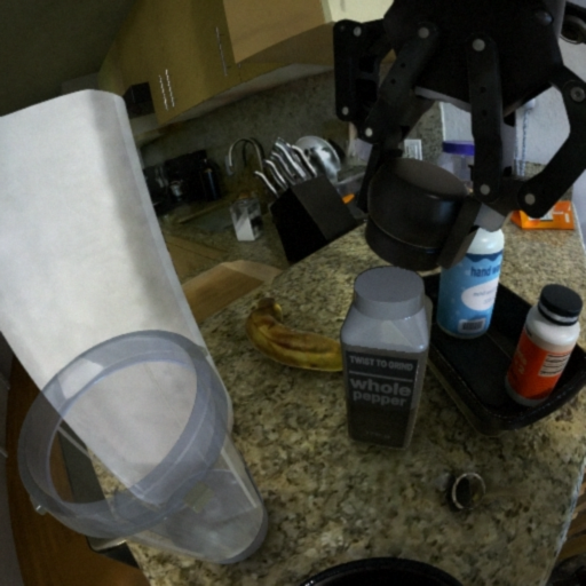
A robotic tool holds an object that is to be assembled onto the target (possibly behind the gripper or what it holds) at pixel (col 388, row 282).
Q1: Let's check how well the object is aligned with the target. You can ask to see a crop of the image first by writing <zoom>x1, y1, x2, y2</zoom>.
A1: <zoom>280, 140, 500, 360</zoom>
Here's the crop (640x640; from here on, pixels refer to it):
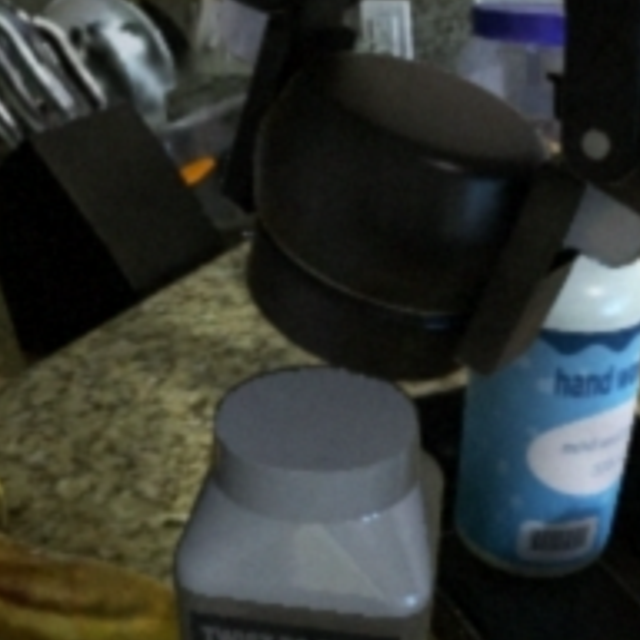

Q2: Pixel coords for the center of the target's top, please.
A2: (316, 413)

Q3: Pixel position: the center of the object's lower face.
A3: (364, 299)

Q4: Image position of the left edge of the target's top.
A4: (211, 412)

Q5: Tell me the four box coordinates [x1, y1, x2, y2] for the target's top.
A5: [212, 364, 418, 472]

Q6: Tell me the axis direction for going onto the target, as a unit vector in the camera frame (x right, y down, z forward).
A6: [0.17, 0.84, 0.51]

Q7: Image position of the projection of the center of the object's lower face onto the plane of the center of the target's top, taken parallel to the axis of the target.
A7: (363, 402)

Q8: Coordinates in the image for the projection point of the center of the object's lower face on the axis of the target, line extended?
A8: (313, 309)

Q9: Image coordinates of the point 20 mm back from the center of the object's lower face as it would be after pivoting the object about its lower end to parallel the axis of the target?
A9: (361, 198)

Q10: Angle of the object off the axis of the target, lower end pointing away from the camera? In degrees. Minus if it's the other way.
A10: +12

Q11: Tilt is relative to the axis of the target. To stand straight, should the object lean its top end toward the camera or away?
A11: away

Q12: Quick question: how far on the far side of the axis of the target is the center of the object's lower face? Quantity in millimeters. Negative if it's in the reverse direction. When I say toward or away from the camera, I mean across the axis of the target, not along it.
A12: +4.5

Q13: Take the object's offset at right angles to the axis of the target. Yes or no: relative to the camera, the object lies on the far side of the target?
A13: Yes

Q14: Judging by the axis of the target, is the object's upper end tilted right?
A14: yes

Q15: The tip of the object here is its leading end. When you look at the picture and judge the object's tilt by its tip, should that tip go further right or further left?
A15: The tip should go further right.

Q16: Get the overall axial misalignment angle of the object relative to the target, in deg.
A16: 20
